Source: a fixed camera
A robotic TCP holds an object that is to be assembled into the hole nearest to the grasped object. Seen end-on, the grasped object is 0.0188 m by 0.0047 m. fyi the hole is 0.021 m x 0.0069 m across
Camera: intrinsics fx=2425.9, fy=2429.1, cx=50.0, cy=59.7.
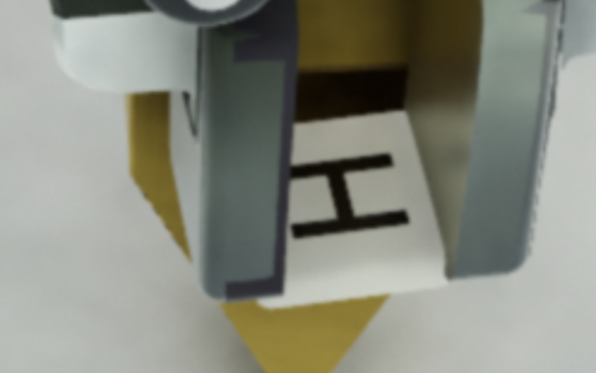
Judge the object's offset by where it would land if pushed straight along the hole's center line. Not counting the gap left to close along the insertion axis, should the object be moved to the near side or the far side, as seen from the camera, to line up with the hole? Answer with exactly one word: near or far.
near
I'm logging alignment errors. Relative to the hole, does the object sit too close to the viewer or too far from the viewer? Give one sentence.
It sits too far from the viewer.
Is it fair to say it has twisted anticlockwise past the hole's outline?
Yes
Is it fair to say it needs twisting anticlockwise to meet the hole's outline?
No
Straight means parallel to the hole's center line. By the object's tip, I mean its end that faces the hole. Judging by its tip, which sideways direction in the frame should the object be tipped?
Right
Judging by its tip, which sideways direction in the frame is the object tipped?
Left
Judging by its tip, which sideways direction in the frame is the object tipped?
Left
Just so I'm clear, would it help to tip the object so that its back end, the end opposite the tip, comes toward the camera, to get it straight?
Yes
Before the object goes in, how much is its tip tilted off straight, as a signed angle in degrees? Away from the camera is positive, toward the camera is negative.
-4°
